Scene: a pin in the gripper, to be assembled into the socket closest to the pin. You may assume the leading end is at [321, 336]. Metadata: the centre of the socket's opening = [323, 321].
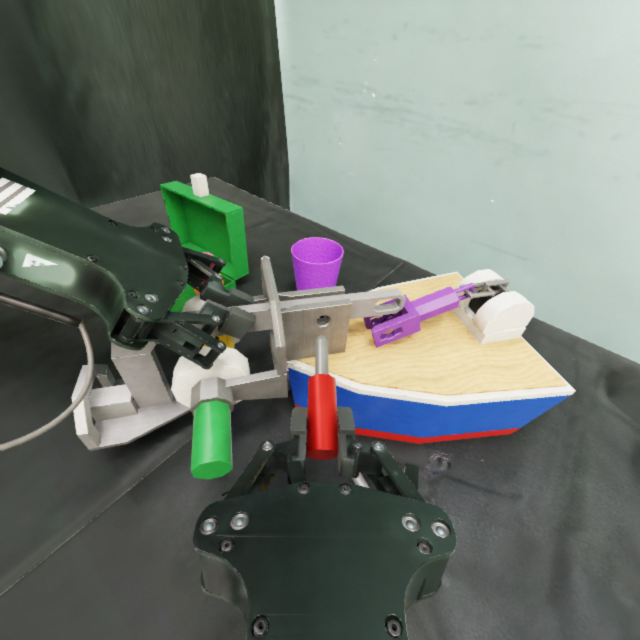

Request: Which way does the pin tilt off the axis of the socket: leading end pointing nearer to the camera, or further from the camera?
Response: nearer
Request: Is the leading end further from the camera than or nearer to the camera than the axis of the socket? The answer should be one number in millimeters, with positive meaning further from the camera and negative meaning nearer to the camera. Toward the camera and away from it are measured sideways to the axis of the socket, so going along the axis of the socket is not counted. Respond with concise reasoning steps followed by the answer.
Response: Leading end at [321, 336], socket at [323, 321]
Gap along the axis ≈ 17.4 mm
Pushed straight in, it lands at [315, 319]
Its miss has a component of 4.1 px nearer to the camera
Scale that way ≈ 1.0 px/mm
Offset = 4.1 / 1.0 = 4.1 mm
Final answer: -4.1
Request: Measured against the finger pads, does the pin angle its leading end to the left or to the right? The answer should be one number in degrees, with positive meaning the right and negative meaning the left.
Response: -1
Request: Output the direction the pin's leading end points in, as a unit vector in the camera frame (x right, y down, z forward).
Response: [0.00, -0.75, 0.66]
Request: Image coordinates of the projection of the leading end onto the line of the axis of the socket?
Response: [329, 338]
